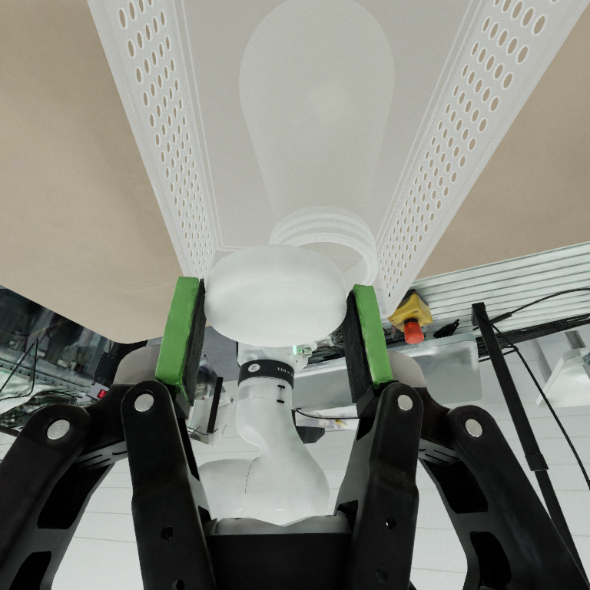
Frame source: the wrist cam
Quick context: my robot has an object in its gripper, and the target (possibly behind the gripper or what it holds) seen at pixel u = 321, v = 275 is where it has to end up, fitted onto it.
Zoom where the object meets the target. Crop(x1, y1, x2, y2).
crop(130, 130, 450, 450)
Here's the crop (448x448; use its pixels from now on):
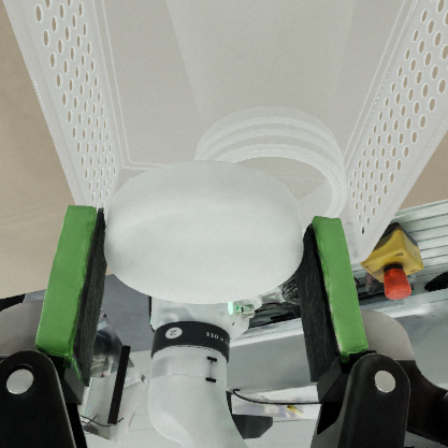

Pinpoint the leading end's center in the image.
(205, 221)

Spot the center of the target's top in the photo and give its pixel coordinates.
(267, 203)

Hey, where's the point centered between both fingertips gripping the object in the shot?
(204, 225)

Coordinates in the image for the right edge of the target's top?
(347, 205)

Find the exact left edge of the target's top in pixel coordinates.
(188, 202)

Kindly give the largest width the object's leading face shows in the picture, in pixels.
191 px

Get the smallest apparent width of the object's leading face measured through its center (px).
107 px

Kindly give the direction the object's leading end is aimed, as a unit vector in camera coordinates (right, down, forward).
[-0.03, -0.84, 0.54]

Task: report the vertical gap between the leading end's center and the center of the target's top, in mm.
6.7 mm

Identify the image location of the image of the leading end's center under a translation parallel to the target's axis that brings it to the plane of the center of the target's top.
(206, 202)

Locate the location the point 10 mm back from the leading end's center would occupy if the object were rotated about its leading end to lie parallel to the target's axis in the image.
(203, 251)

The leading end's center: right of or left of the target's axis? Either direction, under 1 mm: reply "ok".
Left

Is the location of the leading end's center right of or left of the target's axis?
Left

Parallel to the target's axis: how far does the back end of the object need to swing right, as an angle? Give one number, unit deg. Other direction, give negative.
-3

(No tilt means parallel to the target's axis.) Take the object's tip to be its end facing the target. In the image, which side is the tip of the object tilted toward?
Left

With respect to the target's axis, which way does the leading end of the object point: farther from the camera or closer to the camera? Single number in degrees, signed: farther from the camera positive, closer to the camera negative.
-2
